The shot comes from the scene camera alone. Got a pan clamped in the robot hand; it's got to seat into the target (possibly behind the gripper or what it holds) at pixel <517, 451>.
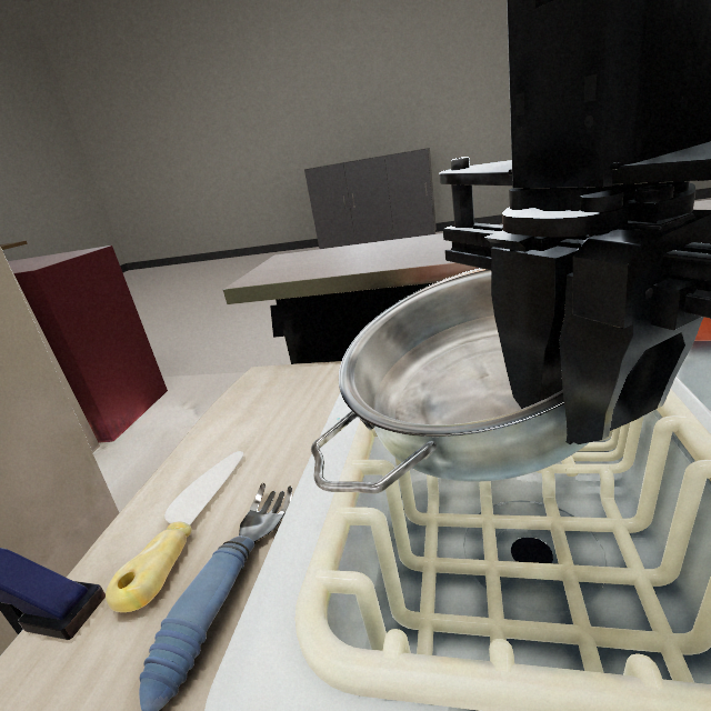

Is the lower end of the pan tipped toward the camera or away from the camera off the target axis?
away

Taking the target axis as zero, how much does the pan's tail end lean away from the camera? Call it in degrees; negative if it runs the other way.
-10

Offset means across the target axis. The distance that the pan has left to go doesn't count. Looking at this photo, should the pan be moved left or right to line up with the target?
It should be moved right.

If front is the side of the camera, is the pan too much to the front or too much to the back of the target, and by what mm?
Too much to the back, 11.6 mm.

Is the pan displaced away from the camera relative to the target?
Yes

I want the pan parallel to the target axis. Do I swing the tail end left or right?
right

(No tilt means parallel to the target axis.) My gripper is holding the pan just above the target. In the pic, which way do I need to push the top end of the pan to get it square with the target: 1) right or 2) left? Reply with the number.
1
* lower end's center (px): [488, 393]
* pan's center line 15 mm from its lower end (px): [479, 363]
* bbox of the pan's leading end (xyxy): [384, 329, 617, 484]
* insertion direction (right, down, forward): [0.16, 0.90, 0.41]
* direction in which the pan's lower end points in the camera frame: [0.38, 0.79, 0.48]
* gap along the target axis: 18.0 mm
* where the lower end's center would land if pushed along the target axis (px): [490, 432]
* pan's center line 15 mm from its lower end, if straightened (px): [487, 359]
